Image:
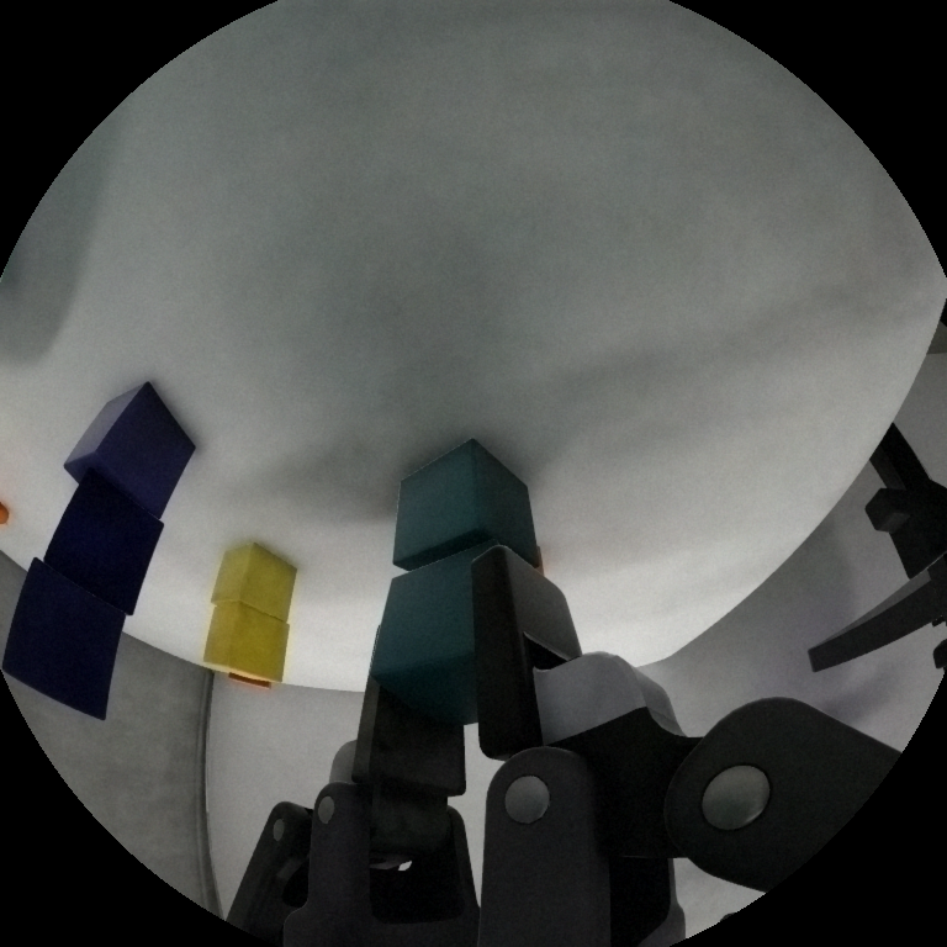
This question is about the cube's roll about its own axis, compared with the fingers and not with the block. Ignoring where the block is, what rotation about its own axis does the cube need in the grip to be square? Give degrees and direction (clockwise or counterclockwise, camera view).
15° counterclockwise
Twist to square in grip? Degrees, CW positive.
-15°
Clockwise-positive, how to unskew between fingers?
-15°
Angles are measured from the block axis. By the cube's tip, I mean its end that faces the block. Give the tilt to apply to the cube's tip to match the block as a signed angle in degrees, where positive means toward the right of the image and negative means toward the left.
-2°
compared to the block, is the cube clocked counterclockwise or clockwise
clockwise
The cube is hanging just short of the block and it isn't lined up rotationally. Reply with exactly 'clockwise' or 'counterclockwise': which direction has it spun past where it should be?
clockwise
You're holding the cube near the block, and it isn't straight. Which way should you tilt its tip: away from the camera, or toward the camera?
toward
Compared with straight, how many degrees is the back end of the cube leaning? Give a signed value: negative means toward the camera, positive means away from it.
-23°
